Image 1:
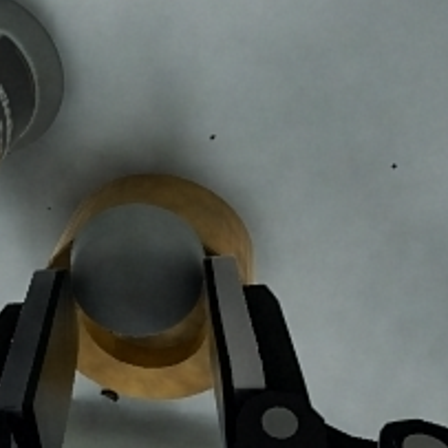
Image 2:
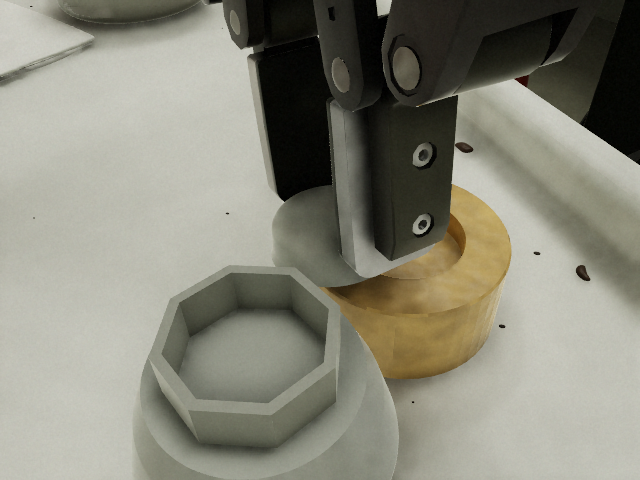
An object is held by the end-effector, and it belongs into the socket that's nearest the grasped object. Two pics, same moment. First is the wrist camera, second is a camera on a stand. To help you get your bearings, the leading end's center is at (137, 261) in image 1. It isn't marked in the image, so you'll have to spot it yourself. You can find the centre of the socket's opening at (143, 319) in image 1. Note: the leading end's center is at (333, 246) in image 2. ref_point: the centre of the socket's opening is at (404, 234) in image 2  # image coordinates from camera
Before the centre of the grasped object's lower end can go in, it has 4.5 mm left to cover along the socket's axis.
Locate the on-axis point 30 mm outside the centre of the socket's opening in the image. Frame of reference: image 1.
(119, 424)
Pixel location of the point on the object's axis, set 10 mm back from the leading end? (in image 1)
(136, 291)
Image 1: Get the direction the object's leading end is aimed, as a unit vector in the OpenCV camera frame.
[0.03, -0.39, 0.92]
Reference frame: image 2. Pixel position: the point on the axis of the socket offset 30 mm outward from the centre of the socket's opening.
(413, 133)
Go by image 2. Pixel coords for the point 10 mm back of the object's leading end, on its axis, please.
(330, 211)
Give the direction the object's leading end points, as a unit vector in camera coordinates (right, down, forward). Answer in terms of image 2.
[0.08, 0.81, 0.58]
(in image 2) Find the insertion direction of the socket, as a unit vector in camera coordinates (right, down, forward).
[0.03, 0.73, 0.68]
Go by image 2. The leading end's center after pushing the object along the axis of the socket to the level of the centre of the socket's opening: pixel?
(333, 260)
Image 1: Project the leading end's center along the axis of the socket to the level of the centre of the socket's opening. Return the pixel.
(140, 249)
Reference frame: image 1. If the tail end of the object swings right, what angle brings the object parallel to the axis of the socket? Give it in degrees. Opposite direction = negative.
-8
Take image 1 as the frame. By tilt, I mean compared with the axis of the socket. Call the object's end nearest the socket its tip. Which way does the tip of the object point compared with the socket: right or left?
Left
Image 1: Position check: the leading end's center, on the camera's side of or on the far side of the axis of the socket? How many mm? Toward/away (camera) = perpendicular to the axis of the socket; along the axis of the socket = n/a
20 mm to the camera's side
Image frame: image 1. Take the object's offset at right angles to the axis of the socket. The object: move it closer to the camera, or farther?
Farther
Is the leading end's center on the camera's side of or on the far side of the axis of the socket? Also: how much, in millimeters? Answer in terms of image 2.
10 mm to the camera's side
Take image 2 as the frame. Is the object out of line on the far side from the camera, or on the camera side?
On the camera side, 10 mm.
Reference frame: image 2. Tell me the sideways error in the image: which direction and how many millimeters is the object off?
Left, 17 mm
